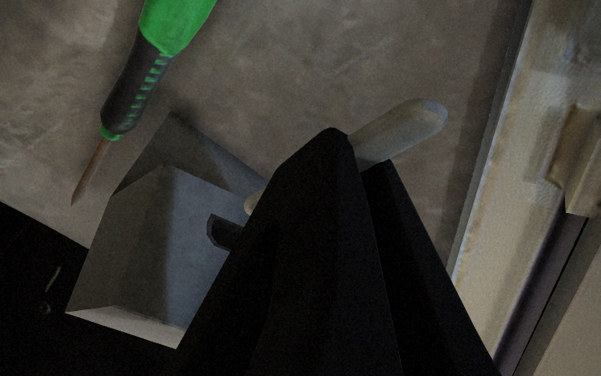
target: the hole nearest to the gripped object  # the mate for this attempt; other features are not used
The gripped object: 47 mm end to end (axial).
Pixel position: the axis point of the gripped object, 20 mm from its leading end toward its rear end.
(314, 179)
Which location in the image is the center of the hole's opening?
(231, 237)
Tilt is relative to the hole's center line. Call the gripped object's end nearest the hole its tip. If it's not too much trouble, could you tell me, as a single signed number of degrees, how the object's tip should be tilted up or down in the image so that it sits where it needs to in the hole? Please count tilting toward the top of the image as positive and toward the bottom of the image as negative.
+6°
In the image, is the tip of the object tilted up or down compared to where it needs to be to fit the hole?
down
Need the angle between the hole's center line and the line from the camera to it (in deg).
26
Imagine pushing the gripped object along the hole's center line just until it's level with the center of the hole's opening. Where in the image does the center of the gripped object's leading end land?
(227, 223)
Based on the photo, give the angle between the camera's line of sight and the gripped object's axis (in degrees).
33
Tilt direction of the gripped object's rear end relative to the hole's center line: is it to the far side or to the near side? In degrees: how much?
4 degrees to the far side
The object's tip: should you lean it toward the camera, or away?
away
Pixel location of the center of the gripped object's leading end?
(252, 215)
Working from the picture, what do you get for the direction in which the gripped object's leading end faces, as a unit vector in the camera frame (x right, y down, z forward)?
[-0.53, 0.30, 0.79]
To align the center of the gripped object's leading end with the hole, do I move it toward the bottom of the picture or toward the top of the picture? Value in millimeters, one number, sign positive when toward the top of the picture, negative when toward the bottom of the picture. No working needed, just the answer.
-2.7
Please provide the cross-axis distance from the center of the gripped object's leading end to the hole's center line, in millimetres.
2.7
